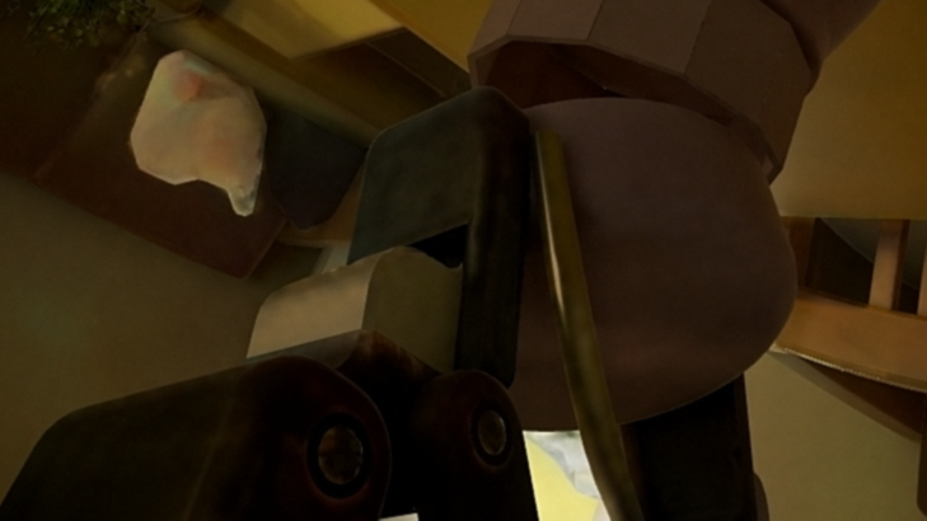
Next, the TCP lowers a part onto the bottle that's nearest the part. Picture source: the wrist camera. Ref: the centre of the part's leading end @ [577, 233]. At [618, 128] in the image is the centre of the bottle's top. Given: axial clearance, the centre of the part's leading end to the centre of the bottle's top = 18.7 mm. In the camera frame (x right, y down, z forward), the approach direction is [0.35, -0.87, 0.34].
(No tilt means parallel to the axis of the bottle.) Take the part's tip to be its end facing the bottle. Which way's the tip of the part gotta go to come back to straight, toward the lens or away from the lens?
Toward

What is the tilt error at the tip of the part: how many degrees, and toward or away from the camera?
25.5° away from the camera

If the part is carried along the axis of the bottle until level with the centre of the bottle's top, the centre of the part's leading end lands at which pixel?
[617, 129]

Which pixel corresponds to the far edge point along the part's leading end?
[570, 334]

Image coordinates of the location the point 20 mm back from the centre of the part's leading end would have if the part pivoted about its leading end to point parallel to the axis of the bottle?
[530, 356]

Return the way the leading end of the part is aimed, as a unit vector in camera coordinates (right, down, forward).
[-0.14, -0.74, 0.66]

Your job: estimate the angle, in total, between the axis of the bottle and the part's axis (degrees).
34.7 deg

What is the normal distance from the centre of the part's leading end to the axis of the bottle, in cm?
0.0 cm
